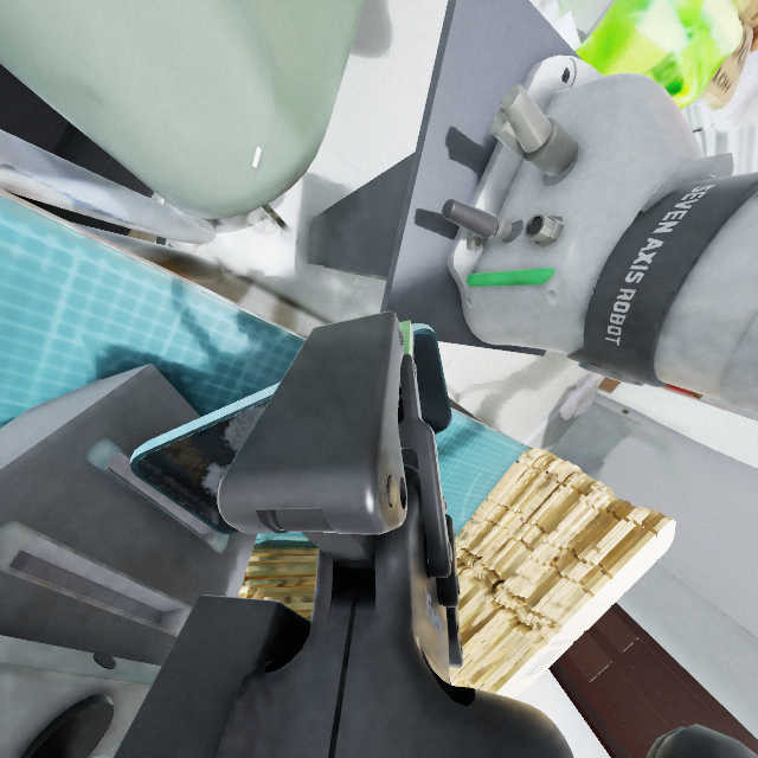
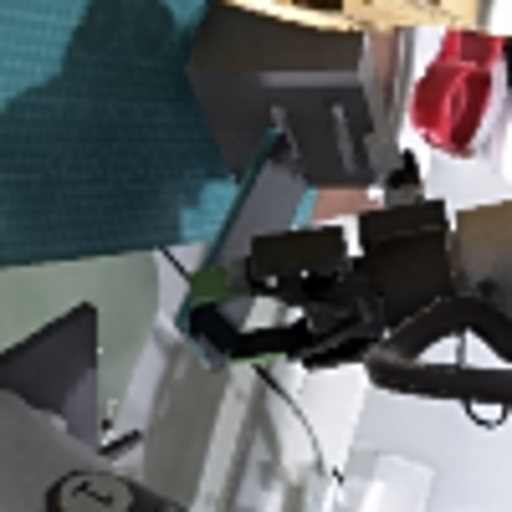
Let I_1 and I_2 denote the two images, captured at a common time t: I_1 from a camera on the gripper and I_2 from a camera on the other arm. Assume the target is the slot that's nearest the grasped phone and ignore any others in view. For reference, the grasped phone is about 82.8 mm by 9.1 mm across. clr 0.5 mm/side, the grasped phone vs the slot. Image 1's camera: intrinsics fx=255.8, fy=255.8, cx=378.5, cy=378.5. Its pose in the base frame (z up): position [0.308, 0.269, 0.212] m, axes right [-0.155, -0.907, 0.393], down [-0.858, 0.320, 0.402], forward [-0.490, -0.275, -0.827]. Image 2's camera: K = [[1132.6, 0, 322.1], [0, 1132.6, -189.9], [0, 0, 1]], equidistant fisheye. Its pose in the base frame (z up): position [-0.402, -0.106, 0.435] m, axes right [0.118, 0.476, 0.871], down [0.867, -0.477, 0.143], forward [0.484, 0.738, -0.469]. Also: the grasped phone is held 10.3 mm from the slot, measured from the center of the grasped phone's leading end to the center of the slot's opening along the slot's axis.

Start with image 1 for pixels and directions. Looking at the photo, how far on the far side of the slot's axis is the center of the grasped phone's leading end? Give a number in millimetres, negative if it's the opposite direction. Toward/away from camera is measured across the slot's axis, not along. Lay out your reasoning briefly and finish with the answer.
Image 1: leading end at [181, 501], slot at [172, 504]
Image 2: leading end at [290, 154], slot at [289, 140]
Let g be the gap along the axis, d the offset away from image 1's camera, and s the offset downward in image 1
s ≈ -0.3 mm
In image 1 it looks 4.3 mm out along the axis: 0.68 g + 0.73 d = 4.3
In image 2 it looks 9.7 mm out along the axis: 0.83 g - 0.27 d - 0.49 s = 9.7
Solving: g = 10.3 mm, d = -3.7 mm
Answer: -3.7
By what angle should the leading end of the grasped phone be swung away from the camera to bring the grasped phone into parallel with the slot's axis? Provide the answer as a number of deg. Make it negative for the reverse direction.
9
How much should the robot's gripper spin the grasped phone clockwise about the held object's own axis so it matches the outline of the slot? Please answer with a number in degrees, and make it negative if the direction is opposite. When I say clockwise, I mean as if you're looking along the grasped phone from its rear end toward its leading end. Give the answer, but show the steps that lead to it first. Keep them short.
Across its leading end, its midline runs from [129, 464] to [221, 529]
Matched to the slot, that would run from [130, 462] to [221, 531]
So it's rolled about 2° counterclockwise
Answer: 2
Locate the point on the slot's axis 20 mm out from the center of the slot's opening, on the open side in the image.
[202, 496]
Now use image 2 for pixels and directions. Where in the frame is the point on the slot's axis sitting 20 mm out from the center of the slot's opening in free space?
[284, 162]
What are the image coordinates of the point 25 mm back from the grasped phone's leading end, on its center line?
[277, 181]
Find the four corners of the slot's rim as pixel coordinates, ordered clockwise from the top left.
[269, 106], [283, 106], [307, 172], [294, 172]
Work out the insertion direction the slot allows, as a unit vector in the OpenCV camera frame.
[0.13, -0.62, 0.78]
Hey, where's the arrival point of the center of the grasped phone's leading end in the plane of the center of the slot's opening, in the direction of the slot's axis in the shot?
[292, 142]
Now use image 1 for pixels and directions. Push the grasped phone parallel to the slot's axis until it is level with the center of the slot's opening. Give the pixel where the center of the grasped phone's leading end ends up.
[165, 505]
